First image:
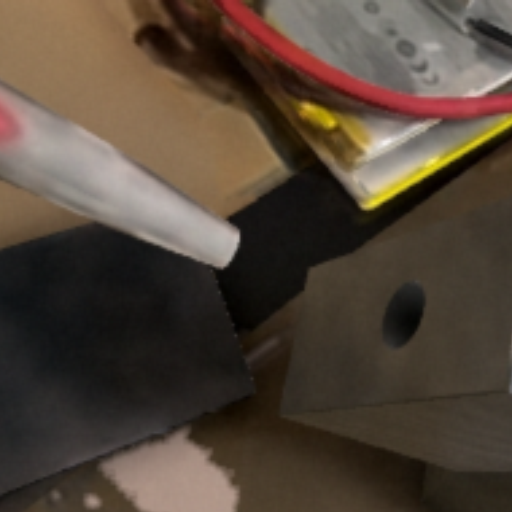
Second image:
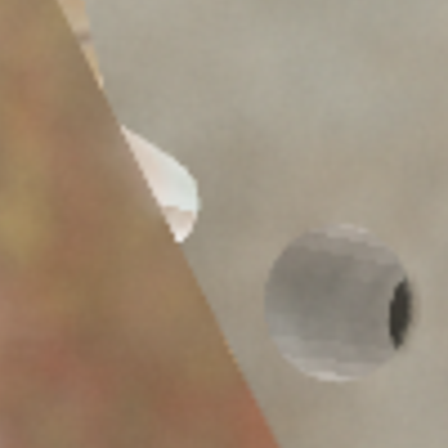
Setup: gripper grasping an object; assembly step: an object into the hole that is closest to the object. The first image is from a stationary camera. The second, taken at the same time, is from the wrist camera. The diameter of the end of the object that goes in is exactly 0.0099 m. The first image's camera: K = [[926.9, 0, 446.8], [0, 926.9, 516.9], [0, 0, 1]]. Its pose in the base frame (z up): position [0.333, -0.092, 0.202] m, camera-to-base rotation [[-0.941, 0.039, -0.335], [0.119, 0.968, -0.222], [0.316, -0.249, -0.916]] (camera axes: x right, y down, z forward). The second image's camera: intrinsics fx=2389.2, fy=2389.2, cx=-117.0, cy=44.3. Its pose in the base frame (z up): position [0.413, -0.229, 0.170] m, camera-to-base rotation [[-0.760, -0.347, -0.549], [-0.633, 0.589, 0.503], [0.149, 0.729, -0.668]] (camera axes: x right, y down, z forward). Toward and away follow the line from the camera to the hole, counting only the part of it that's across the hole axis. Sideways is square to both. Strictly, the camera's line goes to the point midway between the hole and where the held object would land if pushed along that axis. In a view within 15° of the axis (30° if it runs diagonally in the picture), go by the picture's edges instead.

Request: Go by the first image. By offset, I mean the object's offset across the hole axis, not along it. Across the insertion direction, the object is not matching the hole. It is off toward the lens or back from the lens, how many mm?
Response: Back from the lens, 4.3 mm.
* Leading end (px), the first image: (228, 248)
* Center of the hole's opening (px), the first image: (402, 315)
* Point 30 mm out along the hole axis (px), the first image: (224, 240)
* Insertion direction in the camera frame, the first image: [0.77, 0.21, 0.60]
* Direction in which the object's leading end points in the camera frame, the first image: [0.74, 0.28, 0.61]
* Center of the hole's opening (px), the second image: (336, 302)
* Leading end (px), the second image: (152, 204)
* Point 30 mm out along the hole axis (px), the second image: (140, 272)
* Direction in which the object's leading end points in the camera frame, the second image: [0.48, 0.15, 0.86]
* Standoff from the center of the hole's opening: 27.6 mm
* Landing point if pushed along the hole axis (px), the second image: (329, 240)
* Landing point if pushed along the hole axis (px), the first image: (388, 315)
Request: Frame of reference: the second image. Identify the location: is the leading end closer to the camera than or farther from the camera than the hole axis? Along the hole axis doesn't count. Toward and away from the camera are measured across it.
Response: Farther
